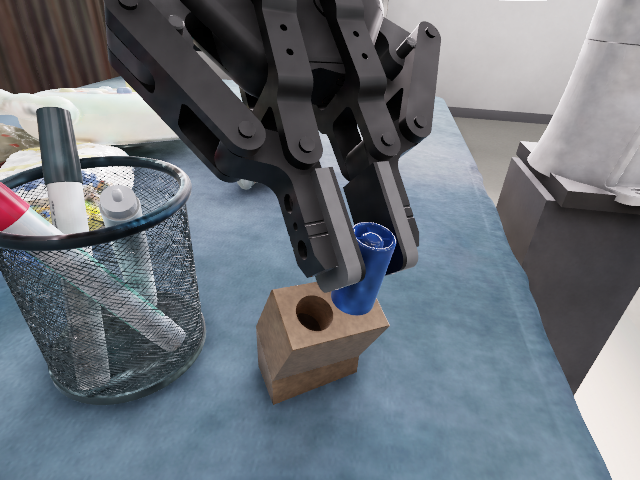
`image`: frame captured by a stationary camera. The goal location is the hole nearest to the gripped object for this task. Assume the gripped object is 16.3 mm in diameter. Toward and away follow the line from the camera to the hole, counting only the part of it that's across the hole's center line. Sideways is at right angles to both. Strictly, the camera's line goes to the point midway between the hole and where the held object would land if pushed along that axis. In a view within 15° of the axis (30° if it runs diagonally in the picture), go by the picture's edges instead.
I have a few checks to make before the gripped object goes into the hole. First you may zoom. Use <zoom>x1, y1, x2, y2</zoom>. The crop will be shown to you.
<zoom>240, 200, 440, 400</zoom>
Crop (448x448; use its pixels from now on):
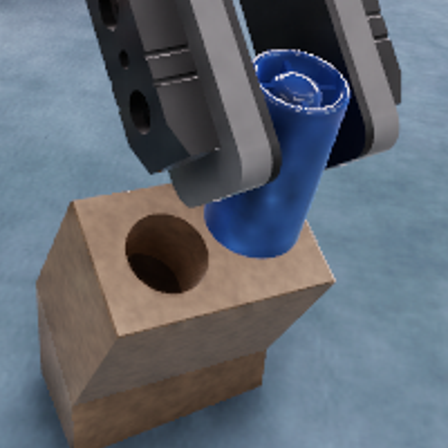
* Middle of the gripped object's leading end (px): (251, 221)
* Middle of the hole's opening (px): (167, 252)
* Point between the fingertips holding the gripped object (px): (276, 129)
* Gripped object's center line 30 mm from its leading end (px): (299, 80)
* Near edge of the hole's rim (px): (144, 284)
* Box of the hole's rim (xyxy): [125, 213, 208, 293]
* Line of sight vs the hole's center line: 32°
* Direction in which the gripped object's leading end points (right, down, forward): [-0.18, 0.77, 0.61]
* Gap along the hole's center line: 31.8 mm
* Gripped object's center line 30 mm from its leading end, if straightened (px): (329, 119)
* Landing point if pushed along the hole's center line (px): (190, 300)

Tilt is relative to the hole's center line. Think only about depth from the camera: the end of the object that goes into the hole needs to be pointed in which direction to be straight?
Away from the camera

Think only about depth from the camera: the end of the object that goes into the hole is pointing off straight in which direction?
Toward the camera

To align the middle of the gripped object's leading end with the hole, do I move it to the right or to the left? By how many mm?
Left, 9.1 mm

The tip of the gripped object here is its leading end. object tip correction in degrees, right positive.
-13

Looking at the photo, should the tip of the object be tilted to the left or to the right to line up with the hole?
To the left.

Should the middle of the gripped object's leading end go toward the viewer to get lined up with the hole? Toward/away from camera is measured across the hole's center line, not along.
No

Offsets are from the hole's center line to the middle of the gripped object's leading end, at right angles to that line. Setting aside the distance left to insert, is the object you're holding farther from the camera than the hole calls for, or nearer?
Nearer
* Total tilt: 15°
